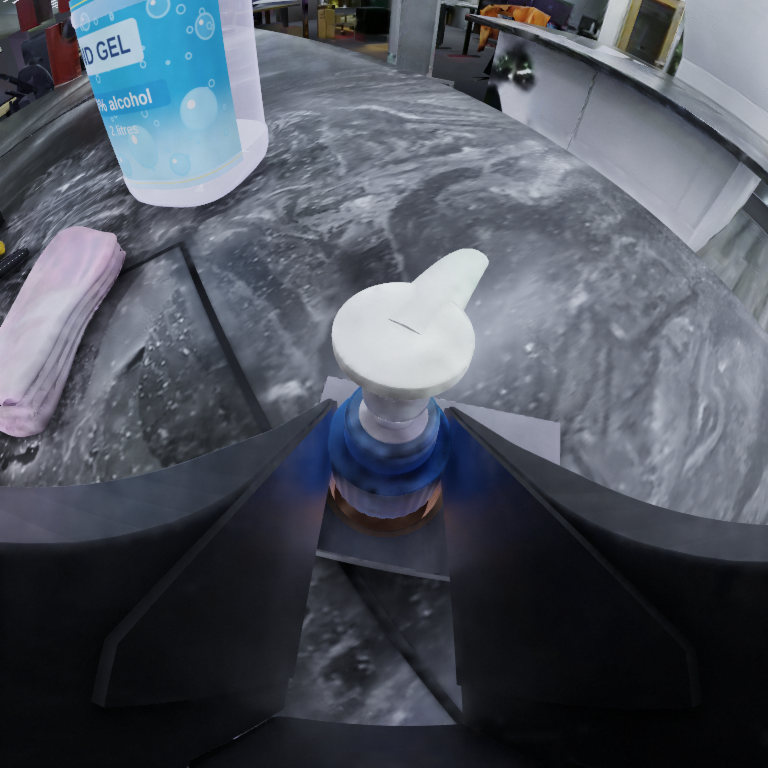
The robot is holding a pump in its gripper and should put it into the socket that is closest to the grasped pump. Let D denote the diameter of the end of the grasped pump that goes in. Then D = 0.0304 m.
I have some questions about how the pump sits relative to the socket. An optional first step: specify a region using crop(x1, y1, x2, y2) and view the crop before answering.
crop(240, 250, 560, 570)
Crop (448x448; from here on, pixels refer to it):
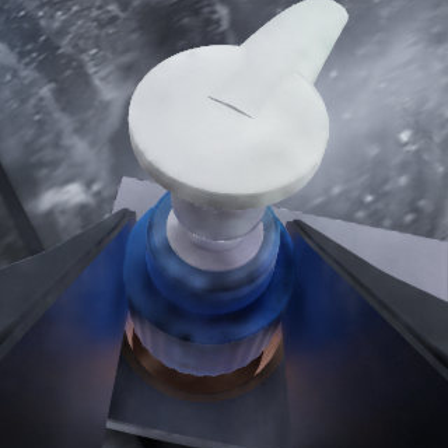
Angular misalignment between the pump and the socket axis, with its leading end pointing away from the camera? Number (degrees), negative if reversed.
-5.7
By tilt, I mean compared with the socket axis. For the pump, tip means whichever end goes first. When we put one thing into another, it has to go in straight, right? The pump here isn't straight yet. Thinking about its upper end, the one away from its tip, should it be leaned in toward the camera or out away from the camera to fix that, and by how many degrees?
In toward the camera, 5.7 degrees.
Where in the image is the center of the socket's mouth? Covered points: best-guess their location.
(204, 313)
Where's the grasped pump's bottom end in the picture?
(205, 305)
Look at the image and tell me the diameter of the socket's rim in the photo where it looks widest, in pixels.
160
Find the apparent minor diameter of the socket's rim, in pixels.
151
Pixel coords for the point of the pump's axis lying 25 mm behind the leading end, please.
(213, 247)
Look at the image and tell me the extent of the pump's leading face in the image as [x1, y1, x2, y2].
[130, 241, 279, 377]
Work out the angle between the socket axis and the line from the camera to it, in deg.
16.0
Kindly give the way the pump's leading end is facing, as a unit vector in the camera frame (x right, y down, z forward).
[-0.04, 0.57, 0.82]
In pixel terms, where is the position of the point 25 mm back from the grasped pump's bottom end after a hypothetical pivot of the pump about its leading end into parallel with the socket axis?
(215, 261)
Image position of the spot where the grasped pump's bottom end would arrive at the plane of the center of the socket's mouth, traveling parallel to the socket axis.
(204, 312)
